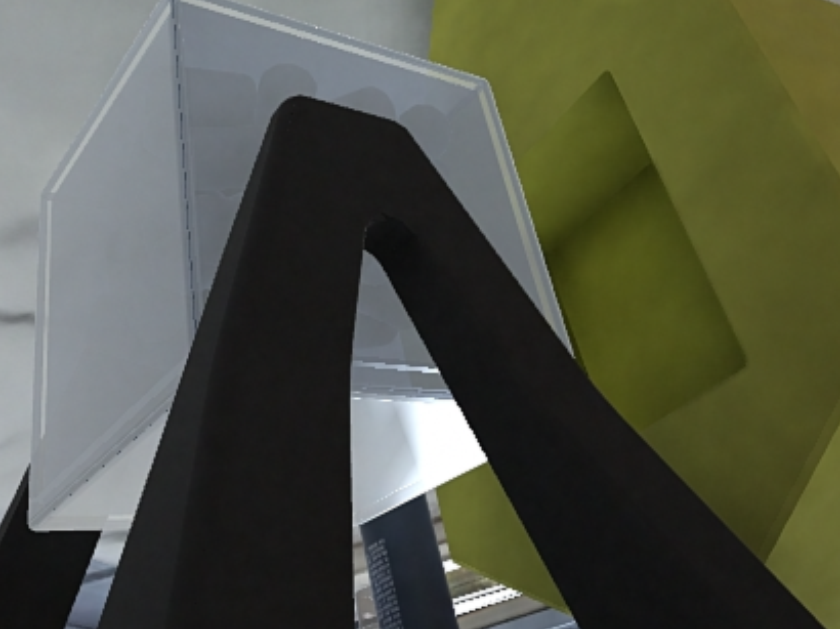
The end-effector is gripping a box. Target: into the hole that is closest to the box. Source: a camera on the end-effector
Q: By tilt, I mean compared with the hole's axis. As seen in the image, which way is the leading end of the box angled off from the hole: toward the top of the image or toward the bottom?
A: bottom

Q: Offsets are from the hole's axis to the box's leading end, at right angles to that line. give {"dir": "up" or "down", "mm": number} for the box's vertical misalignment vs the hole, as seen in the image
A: {"dir": "down", "mm": 4.0}

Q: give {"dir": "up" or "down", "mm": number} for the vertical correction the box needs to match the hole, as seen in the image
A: {"dir": "up", "mm": 4.0}

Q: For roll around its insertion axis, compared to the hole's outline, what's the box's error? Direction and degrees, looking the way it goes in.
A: Clockwise 3.6°

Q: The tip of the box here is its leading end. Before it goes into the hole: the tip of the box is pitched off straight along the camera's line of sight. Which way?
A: Away from the lens
